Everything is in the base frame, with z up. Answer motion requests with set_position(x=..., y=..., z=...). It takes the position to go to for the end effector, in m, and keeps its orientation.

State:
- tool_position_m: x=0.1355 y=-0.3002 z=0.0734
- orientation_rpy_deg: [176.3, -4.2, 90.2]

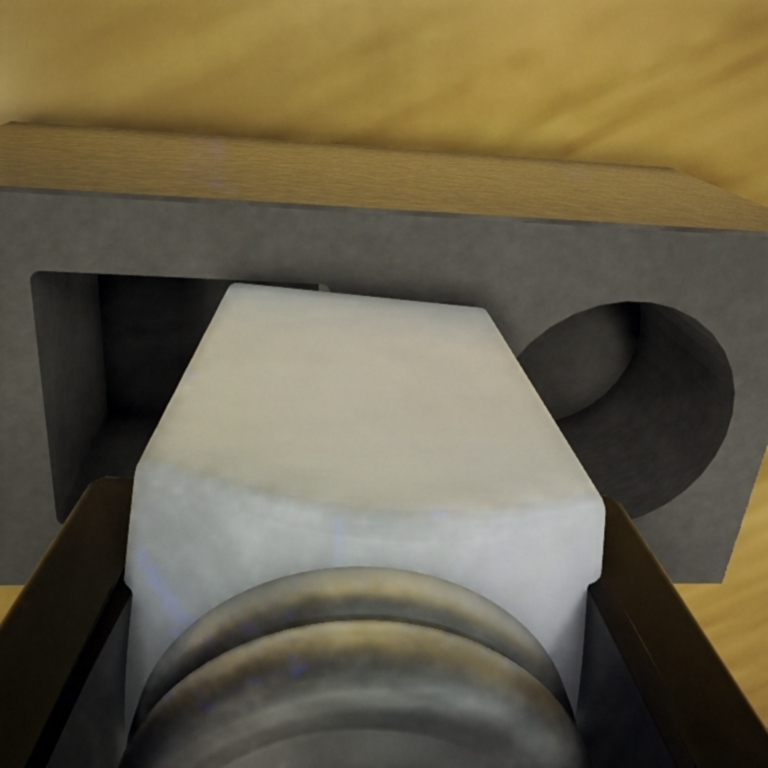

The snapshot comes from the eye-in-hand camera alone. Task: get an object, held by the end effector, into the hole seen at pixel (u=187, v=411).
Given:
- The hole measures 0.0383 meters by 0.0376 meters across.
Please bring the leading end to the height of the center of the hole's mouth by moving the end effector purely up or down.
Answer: set_position(x=0.1355, y=-0.3002, z=0.0709)
